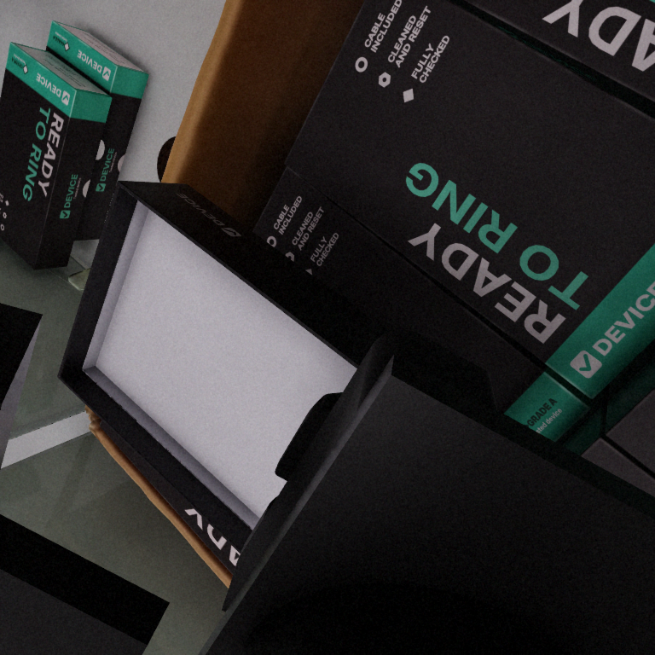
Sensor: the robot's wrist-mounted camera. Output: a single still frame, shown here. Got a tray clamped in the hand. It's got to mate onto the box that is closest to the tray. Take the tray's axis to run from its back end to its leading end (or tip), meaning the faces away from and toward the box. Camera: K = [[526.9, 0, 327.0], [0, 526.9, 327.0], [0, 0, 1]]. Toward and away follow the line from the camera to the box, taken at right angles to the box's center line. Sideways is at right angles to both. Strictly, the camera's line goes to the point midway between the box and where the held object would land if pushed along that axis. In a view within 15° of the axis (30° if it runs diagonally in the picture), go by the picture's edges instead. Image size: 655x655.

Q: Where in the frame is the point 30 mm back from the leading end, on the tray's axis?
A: [264, 425]

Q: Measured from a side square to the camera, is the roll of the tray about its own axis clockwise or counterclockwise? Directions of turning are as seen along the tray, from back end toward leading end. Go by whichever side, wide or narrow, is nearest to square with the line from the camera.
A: Counterclockwise

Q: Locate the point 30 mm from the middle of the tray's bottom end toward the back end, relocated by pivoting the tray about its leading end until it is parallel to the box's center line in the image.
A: [262, 425]

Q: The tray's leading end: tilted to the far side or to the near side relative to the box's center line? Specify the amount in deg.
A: Far side, 1°

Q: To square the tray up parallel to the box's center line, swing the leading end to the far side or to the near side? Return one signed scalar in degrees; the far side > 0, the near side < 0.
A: -1

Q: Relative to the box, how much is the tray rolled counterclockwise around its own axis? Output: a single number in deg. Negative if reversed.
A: 4

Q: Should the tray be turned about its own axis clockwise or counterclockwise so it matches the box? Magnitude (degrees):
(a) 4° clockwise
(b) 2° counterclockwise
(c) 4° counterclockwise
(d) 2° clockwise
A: a

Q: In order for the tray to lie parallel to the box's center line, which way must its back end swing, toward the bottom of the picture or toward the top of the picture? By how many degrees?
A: Up, 1°

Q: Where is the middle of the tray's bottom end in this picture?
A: [303, 400]

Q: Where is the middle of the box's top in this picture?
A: [369, 349]

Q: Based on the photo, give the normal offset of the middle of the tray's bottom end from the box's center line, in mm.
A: 5 mm
